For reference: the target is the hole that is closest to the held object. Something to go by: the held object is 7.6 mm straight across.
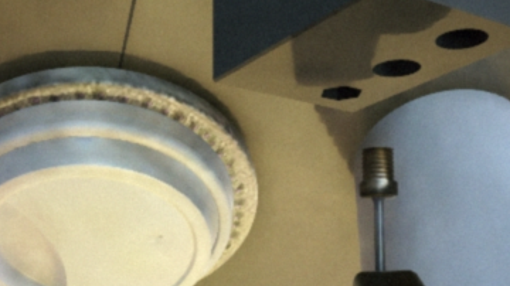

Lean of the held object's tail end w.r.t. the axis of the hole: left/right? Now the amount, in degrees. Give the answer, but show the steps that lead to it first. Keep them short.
Leading end at (377, 149)
20 mm back along its center line: (379, 250)
If it were straight, that would be at (381, 249)
The difference has a component of 2.2 px left
At about 5.19 px/mm, that's 2.2 / 5.19 = 0.4 mm
Its tail end leans asin(0.4 / 20) = 1° that way, so its leading end points right
Answer: 1 degree left
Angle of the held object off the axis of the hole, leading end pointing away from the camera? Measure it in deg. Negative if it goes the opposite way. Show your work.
Leading end at (377, 149)
20 mm back along its center line: (379, 250)
If it were straight, that would be at (381, 249)
The difference has a component of 1.7 px farther from the camera
At about 0.83 px/mm, that's 1.7 / 0.83 = 2.0 mm
Its tail end leans asin(2.0 / 20) = 6° that way, so its leading end points closer to the camera
Answer: -6
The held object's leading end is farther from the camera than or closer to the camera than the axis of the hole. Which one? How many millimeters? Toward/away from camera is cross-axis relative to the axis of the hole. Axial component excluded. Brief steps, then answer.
Leading end at (377, 149), hole at (396, 68)
Gap along the axis ≈ 16.0 mm
Pushed straight in, it lands at (374, 74)
Its miss has a component of 4.0 px farther from the camera
Scale that way ≈ 1.76 px/mm
Offset = 4.0 / 1.76 = 2.3 mm
Answer: 2.3 mm farther
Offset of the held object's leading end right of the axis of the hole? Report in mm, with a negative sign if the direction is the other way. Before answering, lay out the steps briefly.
Leading end at (377, 149), hole at (396, 68)
Gap along the axis ≈ 16.0 mm
Pushed straight in, it lands at (374, 74)
Its miss has a component of 22.7 px left
Scale that way ≈ 5.04 px/mm
Offset = 22.7 / 5.04 = 4.5 mm
Answer: -4.5
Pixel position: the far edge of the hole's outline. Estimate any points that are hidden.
(396, 76)
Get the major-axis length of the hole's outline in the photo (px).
49
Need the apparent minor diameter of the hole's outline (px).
17
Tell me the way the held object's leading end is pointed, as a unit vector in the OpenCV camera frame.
[0.00, -0.99, 0.13]
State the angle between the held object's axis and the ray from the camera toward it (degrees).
80
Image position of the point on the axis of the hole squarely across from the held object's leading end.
(400, 145)
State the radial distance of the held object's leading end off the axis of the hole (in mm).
5.0
